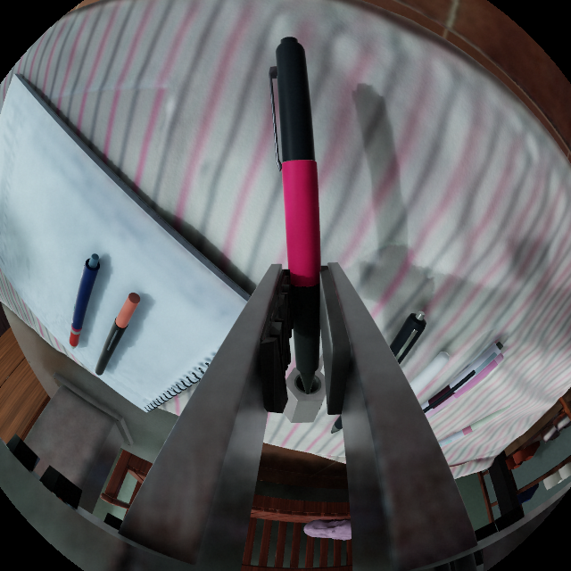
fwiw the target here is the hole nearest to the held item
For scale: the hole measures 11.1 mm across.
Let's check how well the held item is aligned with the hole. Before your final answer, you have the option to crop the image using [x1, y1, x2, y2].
[250, 320, 370, 440]
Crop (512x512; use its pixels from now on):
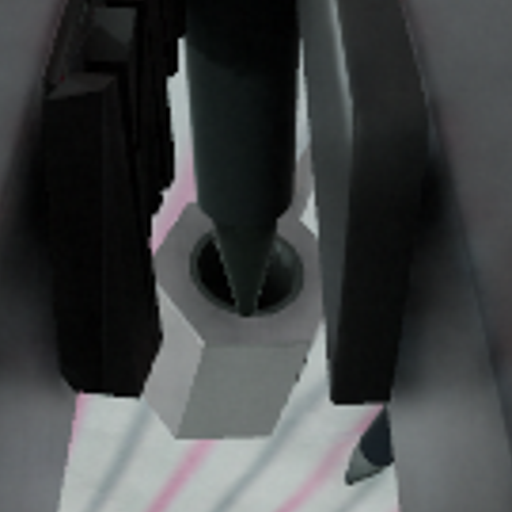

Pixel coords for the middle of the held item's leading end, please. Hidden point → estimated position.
(246, 310)

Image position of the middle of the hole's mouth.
(247, 268)

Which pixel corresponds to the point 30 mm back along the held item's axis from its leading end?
(242, 75)

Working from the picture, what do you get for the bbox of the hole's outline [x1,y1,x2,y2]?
[197, 230, 296, 309]

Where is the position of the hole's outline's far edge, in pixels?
(258, 232)

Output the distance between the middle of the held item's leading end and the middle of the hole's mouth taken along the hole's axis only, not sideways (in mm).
2.1 mm

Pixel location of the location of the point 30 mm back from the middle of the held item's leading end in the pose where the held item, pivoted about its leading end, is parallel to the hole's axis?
(309, 109)

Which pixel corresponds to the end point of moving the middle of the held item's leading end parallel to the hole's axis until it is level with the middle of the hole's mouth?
(243, 320)

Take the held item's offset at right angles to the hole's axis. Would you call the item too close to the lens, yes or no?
Yes

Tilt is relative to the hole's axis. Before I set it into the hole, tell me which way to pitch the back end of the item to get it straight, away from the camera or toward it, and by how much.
Toward the camera by 5°

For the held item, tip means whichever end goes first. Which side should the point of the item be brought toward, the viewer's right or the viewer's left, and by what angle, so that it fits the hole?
The viewer's left, 12°
